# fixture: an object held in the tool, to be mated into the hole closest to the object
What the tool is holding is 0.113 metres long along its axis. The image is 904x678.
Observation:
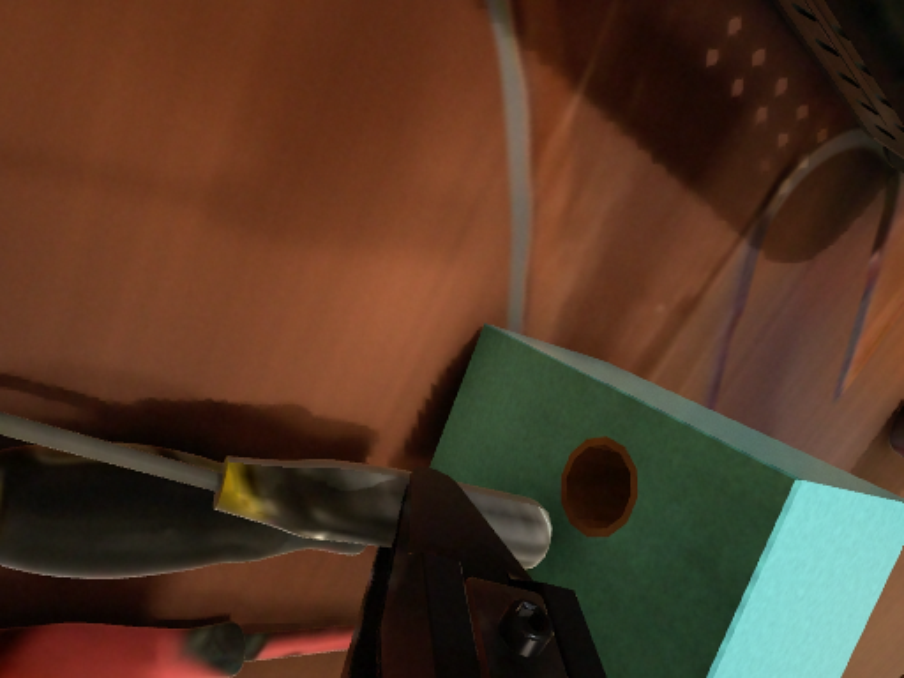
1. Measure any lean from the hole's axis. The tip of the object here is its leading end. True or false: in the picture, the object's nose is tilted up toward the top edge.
False

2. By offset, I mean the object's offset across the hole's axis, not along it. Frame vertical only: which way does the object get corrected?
Toward the top

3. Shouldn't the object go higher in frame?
Yes

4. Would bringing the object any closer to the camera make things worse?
No

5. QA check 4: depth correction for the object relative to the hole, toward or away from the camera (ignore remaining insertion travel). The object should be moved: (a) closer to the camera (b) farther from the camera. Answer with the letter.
a

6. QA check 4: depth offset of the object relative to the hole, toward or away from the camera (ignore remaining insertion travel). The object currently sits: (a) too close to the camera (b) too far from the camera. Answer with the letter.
b

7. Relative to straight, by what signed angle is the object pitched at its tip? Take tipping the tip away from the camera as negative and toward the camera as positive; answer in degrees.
+12°

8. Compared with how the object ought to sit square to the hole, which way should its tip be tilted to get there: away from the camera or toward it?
Away from the camera

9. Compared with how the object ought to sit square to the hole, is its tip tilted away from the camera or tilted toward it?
Toward it
